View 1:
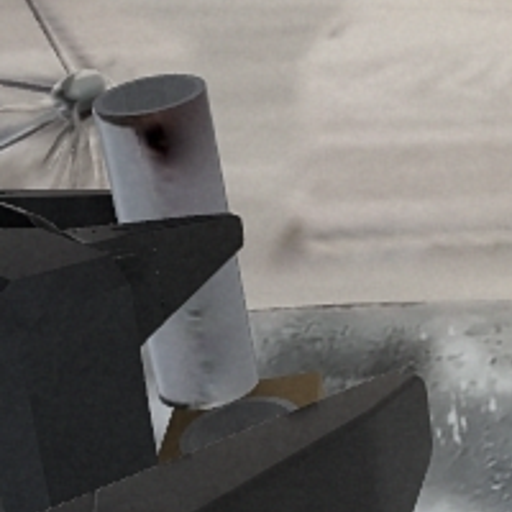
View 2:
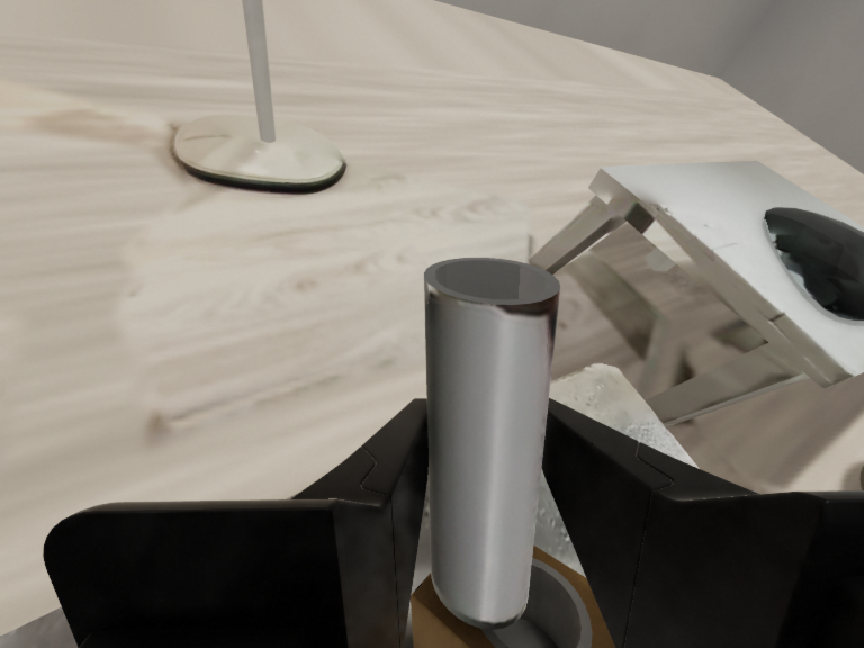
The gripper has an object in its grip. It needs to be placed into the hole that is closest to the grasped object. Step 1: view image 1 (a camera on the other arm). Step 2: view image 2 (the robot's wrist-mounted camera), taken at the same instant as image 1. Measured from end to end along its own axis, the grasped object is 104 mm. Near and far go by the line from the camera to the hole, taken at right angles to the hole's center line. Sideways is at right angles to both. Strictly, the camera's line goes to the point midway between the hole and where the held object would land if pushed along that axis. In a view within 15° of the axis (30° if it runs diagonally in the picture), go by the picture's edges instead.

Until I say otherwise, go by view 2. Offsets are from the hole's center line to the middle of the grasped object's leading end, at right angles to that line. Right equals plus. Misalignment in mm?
-17 mm
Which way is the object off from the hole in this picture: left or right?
left
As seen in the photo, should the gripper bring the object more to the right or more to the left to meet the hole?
It should bring it more to the right.
